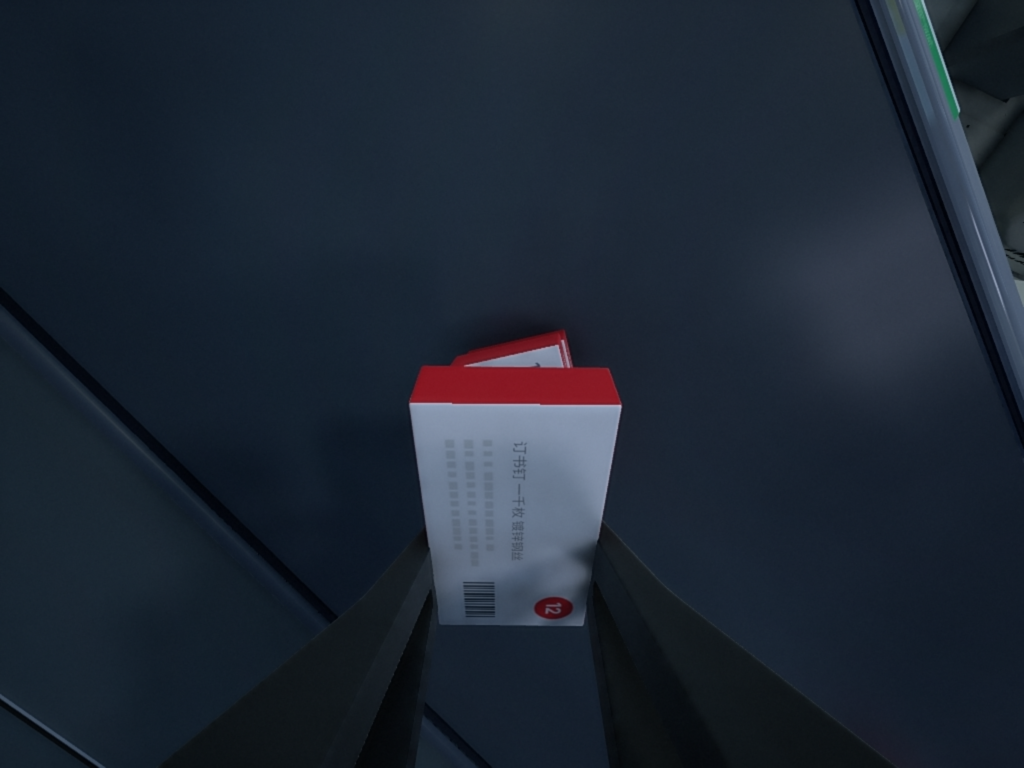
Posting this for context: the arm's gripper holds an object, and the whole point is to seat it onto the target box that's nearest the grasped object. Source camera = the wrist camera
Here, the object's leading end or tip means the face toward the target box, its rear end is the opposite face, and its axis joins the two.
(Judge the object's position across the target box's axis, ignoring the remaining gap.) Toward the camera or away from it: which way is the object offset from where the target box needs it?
Toward
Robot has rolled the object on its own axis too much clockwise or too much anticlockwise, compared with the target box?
clockwise
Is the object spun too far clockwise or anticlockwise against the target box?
clockwise
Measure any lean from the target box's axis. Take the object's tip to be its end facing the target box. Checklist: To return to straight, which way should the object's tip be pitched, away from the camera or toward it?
The tip should be pitched 9° away from the camera.
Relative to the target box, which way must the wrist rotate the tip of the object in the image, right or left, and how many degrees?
Right, 8 degrees
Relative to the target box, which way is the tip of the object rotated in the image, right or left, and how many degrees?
Left, 8 degrees
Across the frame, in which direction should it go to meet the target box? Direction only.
right
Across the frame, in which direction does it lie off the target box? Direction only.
left
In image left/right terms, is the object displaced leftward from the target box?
Yes
